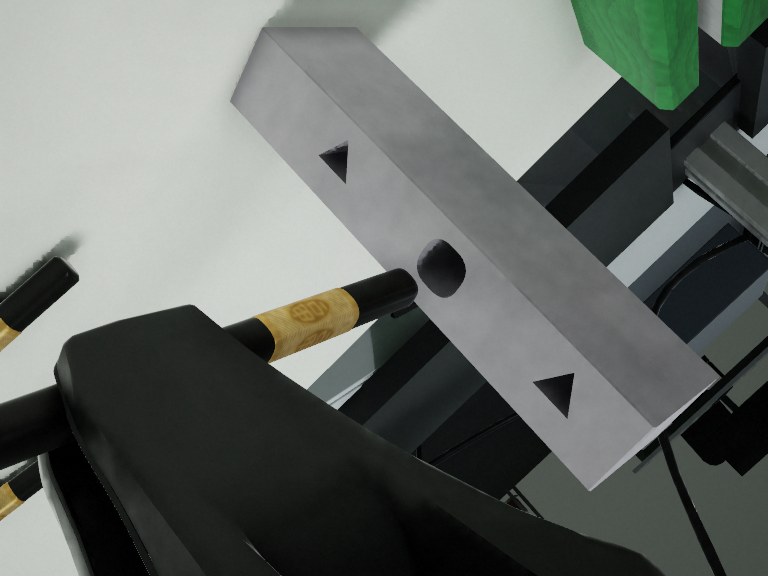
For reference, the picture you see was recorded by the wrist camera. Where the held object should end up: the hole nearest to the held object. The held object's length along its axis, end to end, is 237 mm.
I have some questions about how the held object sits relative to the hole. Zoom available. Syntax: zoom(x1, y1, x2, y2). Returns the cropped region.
zoom(290, 160, 520, 390)
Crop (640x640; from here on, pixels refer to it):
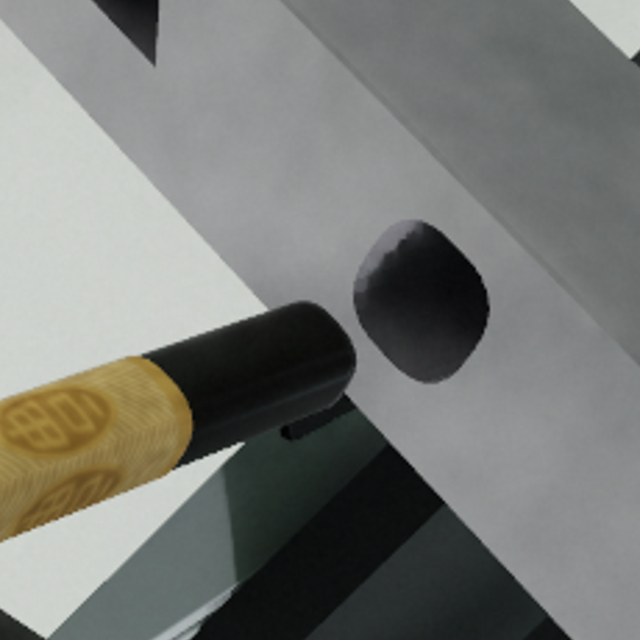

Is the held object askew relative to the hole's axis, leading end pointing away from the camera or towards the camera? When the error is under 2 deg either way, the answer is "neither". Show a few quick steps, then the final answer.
If it were straight, the held object would be seen about 40° from end-on
It's seen about 40° from end-on
Its tail end leans 40 - 40 = 0°
Answer: neither

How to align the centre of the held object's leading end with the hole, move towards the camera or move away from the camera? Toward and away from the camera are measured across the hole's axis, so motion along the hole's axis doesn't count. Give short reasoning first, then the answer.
Leading end at x=317, y=352, hole at x=419, y=301
Gap along the axis ≈ 8.7 mm
Pushed straight in, it lands at x=396, y=325
Its miss has a component of 30.2 px away from the camera
Scale that way ≈ 11.65 px/mm
Offset = 30.2 / 11.65 = 2.6 mm
Answer: Towards
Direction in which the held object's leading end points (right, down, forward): [0.62, -0.22, 0.75]
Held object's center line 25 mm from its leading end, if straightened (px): x=53, y=444
